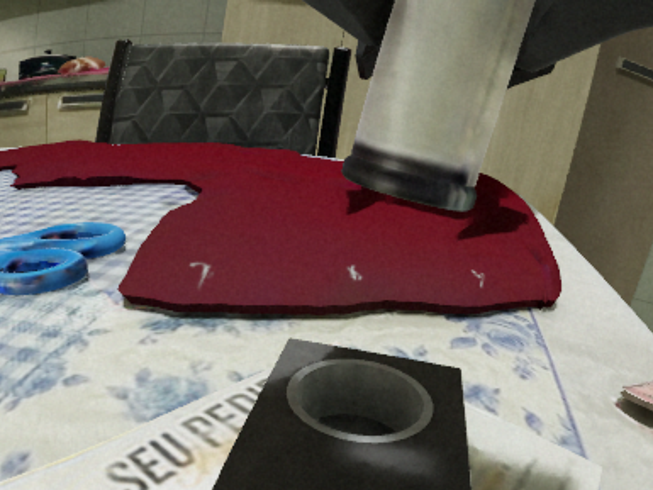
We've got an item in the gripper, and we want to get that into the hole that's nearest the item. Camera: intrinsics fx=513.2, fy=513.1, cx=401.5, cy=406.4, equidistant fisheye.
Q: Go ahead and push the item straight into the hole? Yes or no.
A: No. Tilt the item's top 5 deg to the left and 3 deg toward the viewer, pivoting on its leading end. Shift the item 1.6 mm to the left and 5.2 mm toward the viewer. Then slide it straight in.
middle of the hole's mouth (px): (360,396)
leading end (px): (406,191)
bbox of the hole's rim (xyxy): [296, 363, 423, 435]
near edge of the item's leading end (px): (406,200)
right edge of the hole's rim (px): (423,406)
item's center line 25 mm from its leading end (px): (453,37)
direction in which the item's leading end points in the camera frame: [-0.27, 0.82, 0.50]
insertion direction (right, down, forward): [-0.18, 0.82, 0.55]
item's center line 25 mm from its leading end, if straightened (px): (438,32)
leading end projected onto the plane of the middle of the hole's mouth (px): (372,381)
